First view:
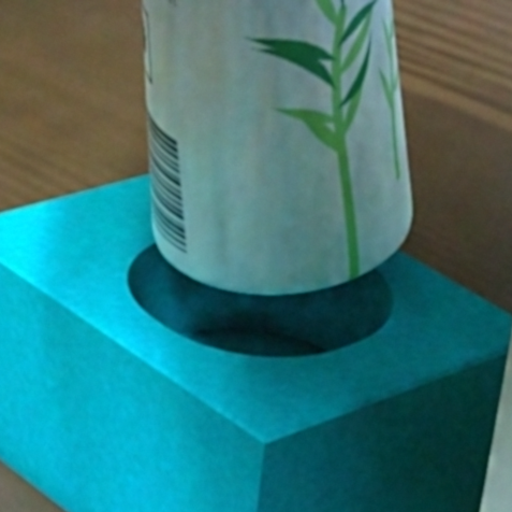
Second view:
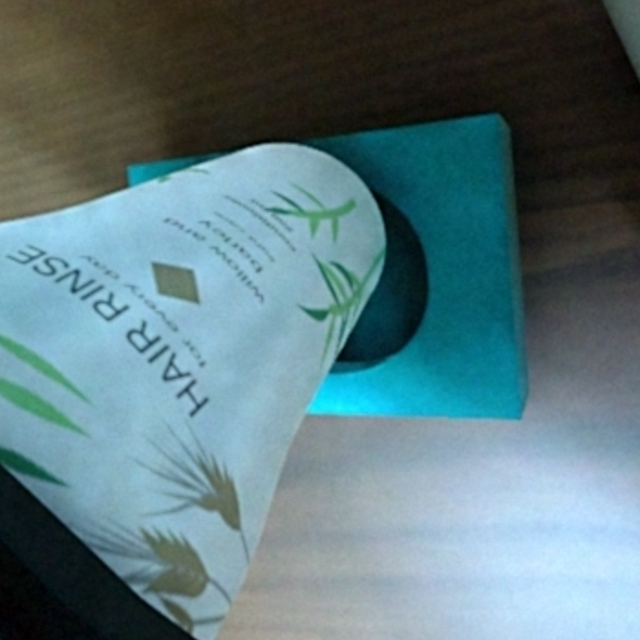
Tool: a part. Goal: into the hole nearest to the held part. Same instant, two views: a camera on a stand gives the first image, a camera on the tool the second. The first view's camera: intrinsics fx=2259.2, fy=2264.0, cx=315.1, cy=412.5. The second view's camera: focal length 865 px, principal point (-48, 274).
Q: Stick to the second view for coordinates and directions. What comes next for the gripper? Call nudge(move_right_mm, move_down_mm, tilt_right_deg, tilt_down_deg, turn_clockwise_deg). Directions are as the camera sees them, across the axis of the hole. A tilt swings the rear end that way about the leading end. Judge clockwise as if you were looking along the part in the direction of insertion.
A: nudge(7.1, 9.3, 1, -11, 0)
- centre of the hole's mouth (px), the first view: (260, 287)
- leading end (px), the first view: (283, 225)
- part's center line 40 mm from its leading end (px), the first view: (269, 34)
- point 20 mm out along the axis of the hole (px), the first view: (272, 189)
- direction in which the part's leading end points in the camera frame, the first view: [0.05, 0.80, 0.60]
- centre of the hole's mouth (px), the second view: (317, 276)
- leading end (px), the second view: (281, 239)
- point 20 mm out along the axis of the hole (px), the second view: (296, 280)
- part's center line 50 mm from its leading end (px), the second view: (211, 290)
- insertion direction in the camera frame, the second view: [0.59, -0.05, 0.81]
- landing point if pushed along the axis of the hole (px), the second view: (289, 239)
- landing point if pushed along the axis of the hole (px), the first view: (278, 261)
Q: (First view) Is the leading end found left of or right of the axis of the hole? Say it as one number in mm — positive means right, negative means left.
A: 3
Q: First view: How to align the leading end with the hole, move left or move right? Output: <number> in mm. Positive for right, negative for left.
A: -3
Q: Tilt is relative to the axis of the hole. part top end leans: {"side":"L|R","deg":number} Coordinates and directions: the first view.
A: {"side":"L","deg":9}
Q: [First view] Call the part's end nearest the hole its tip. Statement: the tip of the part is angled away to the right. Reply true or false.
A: true
